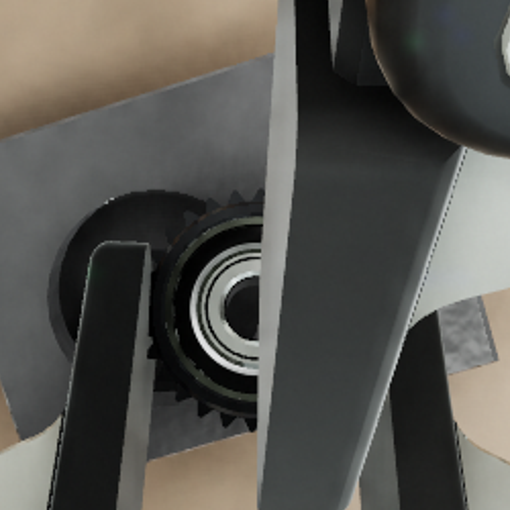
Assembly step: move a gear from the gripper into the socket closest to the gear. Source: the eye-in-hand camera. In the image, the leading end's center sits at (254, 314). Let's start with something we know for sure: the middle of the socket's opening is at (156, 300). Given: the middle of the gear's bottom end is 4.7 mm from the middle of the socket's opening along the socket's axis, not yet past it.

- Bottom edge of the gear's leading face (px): (254, 424)
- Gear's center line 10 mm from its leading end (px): (256, 309)
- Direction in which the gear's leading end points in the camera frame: [0.03, 0.12, 0.99]
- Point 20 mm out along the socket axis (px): (140, 330)
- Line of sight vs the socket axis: 11 deg
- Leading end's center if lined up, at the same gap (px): (153, 306)
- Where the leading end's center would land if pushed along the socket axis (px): (253, 307)
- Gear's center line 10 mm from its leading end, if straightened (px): (256, 329)

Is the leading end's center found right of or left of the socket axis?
Right

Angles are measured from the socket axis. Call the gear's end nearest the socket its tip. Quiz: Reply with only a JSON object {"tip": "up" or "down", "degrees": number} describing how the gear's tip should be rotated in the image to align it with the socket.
{"tip": "up", "degrees": 14}

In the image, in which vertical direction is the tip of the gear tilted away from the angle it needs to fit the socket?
Down

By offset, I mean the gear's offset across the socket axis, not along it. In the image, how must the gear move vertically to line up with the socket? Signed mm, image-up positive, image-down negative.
+0.9 mm

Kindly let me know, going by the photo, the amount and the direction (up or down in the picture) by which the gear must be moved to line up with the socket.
Up, 0.9 mm
